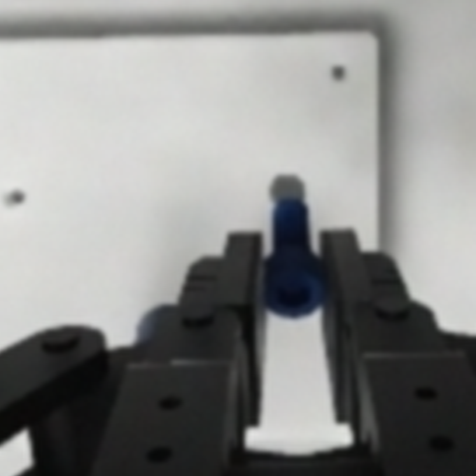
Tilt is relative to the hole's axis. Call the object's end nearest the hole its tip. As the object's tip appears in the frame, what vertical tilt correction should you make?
Tip tilted down
